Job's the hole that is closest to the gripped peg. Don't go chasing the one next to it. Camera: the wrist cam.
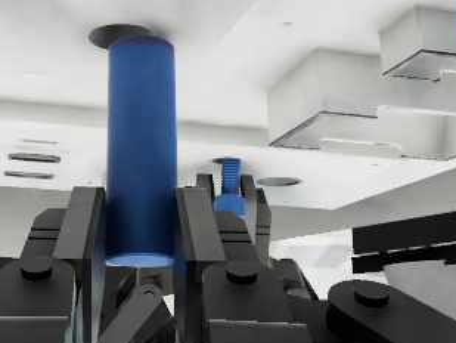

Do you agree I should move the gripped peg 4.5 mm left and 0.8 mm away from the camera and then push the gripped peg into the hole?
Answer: No. Tilt the gripped peg's rear end 3° away from the camera, pivoting on its leading end. Then make that move, and guide it straight in.

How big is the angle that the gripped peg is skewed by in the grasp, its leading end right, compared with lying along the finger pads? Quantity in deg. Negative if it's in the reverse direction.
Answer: 0
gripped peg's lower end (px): [141, 48]
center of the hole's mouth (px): [123, 39]
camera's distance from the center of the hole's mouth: 17.5 cm
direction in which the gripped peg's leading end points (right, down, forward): [0.01, -0.93, 0.37]
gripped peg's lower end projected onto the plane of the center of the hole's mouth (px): [141, 38]
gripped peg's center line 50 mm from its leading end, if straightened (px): [136, 261]
